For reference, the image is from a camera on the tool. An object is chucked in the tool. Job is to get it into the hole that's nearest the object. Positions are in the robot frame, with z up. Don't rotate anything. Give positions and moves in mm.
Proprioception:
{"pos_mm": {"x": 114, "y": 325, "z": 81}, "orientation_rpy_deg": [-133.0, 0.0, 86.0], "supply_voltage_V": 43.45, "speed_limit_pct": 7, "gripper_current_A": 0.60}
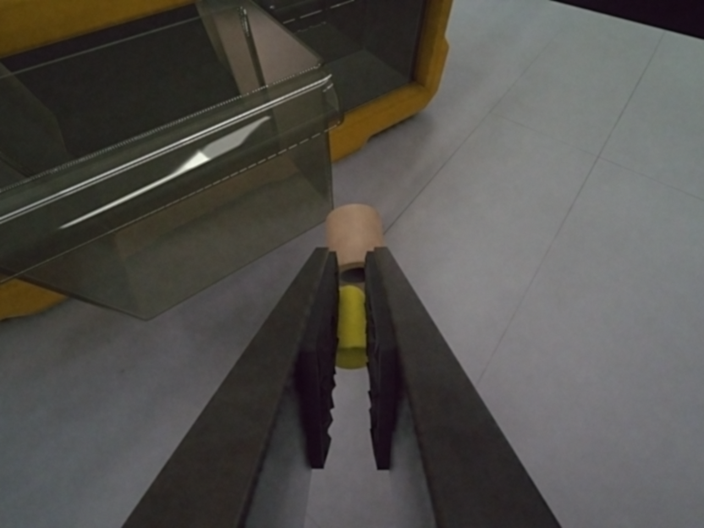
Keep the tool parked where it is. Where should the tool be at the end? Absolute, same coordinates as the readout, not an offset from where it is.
{"x": 114, "y": 325, "z": 81}
